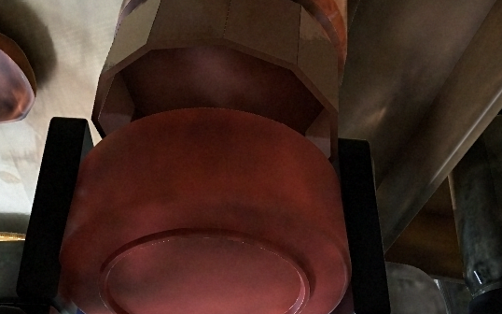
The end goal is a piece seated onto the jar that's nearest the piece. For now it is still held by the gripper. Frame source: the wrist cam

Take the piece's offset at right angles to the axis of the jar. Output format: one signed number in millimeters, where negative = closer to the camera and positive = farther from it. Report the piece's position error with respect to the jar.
14.3
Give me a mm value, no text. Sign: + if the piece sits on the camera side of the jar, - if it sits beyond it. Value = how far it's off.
-14.3
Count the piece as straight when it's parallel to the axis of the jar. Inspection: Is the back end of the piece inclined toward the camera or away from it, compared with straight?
The back end is inclined 8° toward the camera.
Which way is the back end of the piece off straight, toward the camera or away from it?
Toward the camera, by 8°.
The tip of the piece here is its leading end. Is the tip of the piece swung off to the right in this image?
No.
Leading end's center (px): [207, 209]
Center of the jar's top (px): [213, 137]
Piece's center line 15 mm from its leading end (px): [205, 269]
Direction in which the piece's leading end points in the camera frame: [0.01, -0.74, 0.68]
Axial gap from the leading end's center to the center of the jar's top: 8.0 mm
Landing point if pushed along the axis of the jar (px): [212, 179]
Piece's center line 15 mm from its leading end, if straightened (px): [195, 273]
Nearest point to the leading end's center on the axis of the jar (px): [207, 169]
